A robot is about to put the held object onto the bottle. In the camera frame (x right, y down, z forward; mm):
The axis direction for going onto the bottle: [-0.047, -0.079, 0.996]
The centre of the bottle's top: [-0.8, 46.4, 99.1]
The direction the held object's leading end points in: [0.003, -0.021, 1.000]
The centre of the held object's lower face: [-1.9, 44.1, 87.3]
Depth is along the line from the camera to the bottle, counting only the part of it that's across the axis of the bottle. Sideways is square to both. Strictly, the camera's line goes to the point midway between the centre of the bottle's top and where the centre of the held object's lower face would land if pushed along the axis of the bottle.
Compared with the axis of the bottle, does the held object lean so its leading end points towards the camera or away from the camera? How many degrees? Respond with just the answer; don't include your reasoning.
Away, 3.5°

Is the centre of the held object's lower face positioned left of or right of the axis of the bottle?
Left

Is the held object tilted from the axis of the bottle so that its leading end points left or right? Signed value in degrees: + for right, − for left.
+2.7

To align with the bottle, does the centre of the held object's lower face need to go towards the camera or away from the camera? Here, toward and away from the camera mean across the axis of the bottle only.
Away
